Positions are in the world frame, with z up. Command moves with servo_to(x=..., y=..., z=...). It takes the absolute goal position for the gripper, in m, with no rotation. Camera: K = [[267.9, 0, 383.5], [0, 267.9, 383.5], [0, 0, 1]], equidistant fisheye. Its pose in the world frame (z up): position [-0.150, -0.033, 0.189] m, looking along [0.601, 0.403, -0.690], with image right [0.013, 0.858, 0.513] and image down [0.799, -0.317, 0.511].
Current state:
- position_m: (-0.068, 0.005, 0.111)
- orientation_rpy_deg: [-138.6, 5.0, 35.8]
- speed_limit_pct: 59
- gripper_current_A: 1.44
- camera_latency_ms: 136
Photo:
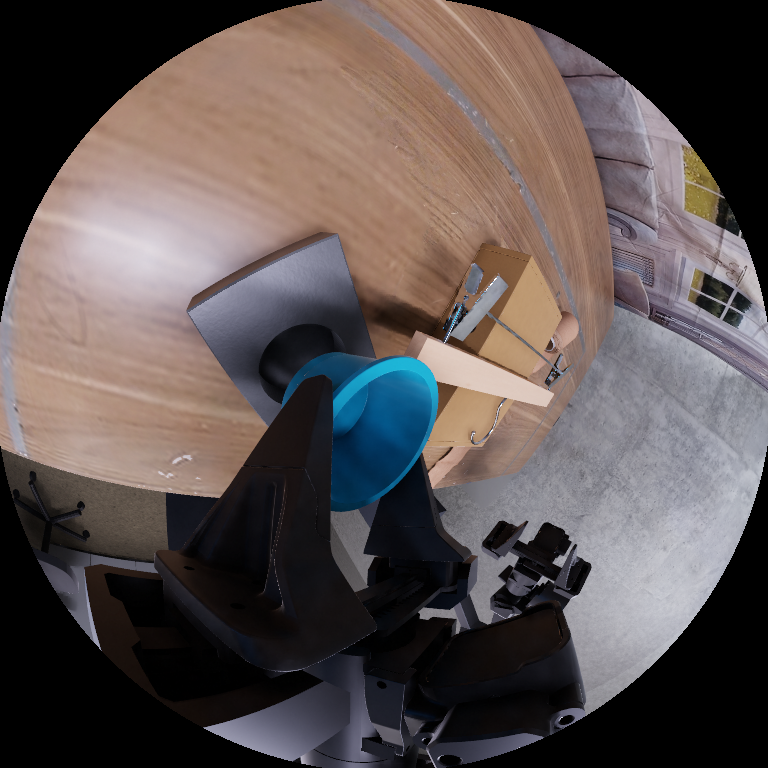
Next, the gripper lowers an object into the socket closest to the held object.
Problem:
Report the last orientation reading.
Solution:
[-138.6, 5.0, 35.8]

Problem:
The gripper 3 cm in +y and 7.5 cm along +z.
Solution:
servo_to(x=-0.068, y=0.035, z=0.186)

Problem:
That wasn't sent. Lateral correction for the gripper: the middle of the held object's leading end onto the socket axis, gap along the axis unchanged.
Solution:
servo_to(x=-0.062, y=0.005, z=0.111)
